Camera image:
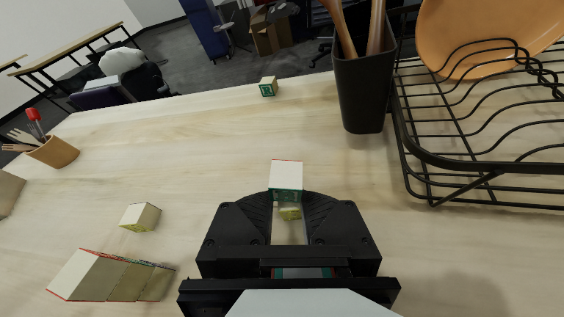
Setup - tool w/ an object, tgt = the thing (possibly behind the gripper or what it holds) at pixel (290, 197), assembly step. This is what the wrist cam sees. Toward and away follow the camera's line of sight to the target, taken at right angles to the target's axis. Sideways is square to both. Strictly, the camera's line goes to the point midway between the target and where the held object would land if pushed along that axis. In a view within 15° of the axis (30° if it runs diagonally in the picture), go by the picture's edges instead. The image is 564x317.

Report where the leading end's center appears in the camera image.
(286, 188)
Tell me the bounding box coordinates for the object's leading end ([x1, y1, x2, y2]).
[270, 174, 300, 203]
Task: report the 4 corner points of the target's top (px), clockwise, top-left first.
(277, 187), (302, 183), (305, 208), (277, 211)
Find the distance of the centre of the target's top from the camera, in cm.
20.7 cm
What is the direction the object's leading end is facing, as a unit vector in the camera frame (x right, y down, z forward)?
[0.02, 0.56, 0.83]
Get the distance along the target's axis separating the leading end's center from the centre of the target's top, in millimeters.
20.3 mm
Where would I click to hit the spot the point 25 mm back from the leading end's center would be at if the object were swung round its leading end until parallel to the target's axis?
(280, 174)
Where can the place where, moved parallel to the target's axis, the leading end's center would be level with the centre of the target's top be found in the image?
(290, 196)
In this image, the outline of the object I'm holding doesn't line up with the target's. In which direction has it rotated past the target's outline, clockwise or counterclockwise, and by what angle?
Clockwise, 6°.
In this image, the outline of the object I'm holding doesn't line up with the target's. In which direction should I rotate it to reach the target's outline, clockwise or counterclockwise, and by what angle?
Counterclockwise, 6°.
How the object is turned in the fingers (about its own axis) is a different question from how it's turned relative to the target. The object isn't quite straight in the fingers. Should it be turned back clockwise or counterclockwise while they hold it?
It should be turned back counterclockwise, 5 degrees.
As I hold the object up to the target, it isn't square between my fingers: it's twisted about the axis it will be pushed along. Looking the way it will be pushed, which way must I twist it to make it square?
Counterclockwise
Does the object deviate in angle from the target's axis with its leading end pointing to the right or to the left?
left
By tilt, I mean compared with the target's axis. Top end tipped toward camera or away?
toward
